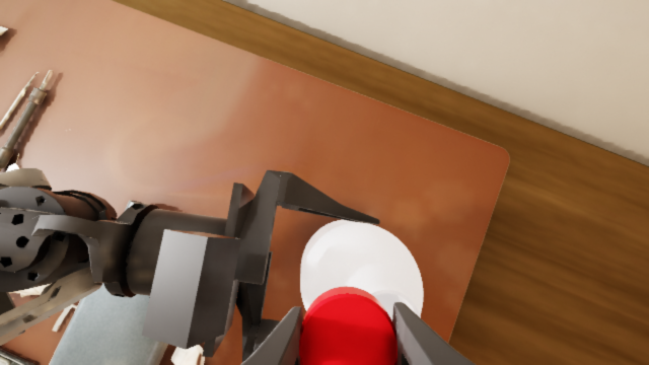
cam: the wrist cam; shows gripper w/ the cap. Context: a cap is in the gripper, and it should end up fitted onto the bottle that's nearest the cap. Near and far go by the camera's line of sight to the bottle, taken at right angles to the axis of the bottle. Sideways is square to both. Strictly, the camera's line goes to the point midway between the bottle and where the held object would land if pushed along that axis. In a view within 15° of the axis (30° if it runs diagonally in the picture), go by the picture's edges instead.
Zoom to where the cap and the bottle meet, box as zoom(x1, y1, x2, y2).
zoom(250, 145, 470, 365)
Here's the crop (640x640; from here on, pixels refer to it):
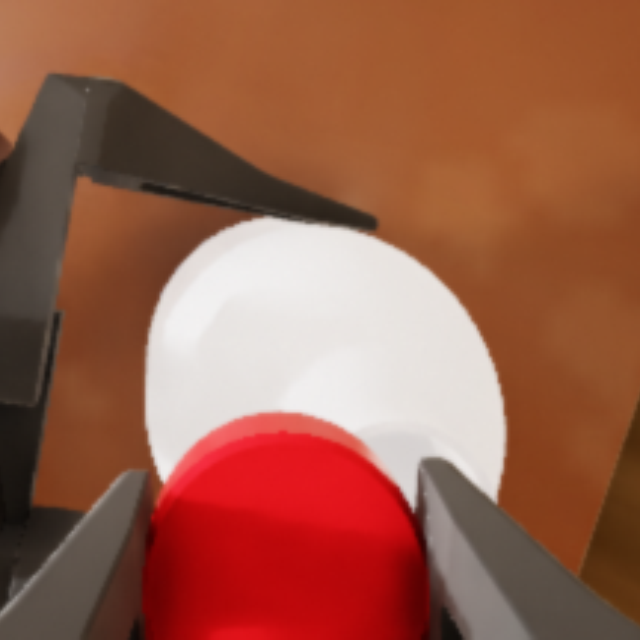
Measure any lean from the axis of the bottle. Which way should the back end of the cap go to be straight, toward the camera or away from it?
Away from the camera, by 2°.
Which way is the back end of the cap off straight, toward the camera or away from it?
Toward the camera, by 2°.
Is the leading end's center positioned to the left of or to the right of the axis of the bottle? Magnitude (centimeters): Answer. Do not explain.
1.4 cm left
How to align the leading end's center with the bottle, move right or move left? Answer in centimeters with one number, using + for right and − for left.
1.4
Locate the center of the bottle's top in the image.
(401,522)
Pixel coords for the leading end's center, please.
(281,547)
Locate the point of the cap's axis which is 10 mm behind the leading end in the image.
(284,572)
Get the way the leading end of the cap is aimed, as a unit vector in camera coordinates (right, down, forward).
[0.03, 0.17, 0.98]
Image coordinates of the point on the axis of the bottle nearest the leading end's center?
(411,537)
